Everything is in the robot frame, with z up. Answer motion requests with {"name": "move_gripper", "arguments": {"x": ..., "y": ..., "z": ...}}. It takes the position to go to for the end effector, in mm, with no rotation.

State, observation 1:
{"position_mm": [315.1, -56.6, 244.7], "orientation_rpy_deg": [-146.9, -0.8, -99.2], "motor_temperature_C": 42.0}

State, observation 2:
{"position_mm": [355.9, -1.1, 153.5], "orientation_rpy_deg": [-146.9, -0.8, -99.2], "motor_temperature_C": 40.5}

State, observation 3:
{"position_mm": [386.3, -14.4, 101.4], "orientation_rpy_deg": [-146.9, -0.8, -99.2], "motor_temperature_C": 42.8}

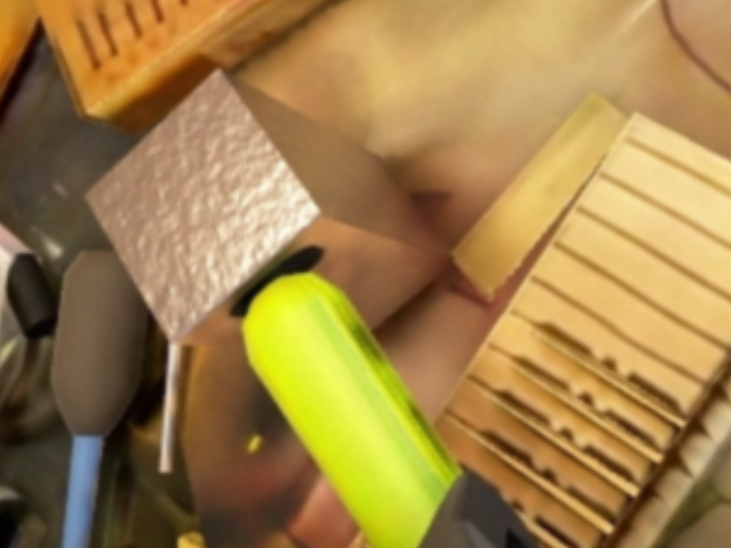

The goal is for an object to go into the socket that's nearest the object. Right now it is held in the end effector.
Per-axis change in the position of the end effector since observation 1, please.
[71.2, 42.2, -143.3]
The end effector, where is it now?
[386.3, -14.4, 101.4]
